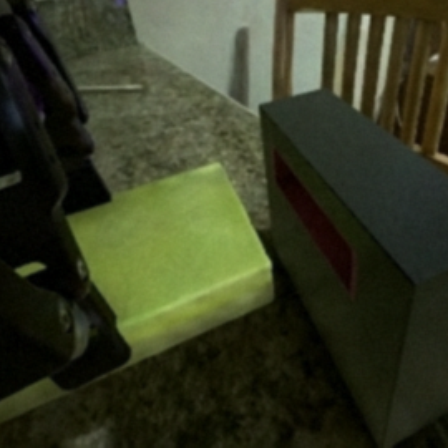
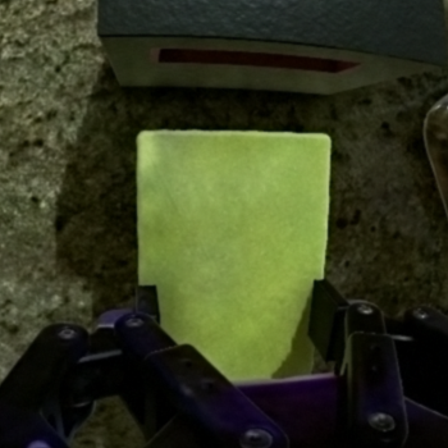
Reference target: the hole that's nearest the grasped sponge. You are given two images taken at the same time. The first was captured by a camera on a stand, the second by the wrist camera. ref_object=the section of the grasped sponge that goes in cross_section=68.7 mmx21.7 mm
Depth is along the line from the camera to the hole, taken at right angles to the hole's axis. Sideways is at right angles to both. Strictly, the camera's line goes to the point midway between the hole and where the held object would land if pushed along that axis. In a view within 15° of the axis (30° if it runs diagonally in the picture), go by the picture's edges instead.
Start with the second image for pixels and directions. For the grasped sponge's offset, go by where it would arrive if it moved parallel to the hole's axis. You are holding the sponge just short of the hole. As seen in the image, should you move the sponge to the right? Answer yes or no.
Yes
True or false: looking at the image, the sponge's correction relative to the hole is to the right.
True
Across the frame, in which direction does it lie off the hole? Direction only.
left
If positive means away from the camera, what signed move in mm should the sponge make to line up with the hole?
-1 mm
